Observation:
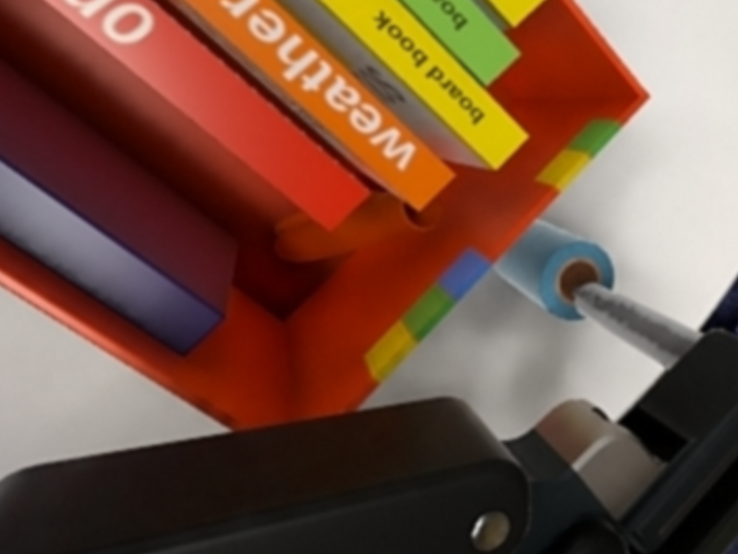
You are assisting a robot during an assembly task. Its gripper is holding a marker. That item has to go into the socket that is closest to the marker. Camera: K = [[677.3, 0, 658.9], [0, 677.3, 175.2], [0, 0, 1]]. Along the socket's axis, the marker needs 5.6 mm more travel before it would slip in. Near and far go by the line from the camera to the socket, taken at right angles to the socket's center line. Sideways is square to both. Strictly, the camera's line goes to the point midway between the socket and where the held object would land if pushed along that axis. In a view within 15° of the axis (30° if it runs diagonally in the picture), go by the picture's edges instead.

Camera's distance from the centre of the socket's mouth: 20.6 cm
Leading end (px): [575, 290]
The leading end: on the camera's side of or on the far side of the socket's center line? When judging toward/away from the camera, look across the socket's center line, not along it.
Camera's side
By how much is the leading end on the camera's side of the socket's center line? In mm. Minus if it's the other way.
2
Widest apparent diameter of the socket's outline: 42 px
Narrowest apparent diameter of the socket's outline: 36 px
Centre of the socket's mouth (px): [578, 281]
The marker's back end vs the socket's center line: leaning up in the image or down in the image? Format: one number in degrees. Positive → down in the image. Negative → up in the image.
-1
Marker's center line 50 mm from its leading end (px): [664, 340]
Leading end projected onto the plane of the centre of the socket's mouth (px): [567, 286]
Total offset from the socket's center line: 4 mm
